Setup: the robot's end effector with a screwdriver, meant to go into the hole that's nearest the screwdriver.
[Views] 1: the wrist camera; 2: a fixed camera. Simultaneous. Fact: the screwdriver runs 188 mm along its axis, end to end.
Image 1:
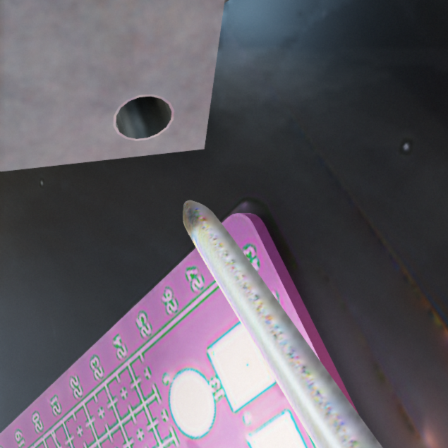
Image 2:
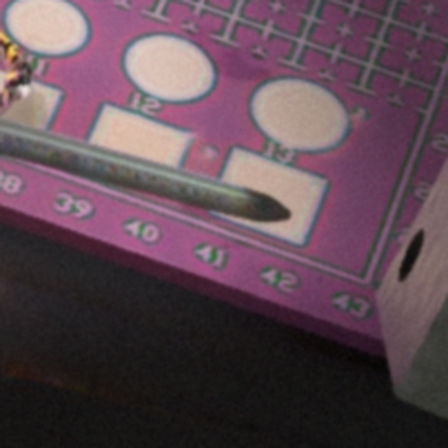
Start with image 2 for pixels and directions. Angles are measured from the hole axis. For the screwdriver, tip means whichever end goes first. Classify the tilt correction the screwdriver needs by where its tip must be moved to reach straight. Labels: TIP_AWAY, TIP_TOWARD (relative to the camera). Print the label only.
TIP_TOWARD

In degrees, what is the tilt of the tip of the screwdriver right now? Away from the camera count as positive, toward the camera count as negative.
+17°

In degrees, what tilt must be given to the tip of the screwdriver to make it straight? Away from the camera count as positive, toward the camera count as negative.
-17°

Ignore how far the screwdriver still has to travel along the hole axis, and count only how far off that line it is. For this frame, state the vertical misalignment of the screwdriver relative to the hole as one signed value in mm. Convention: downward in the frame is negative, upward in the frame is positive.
-1.6 mm

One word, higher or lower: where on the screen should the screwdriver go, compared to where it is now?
higher

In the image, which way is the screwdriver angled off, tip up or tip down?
Tip up
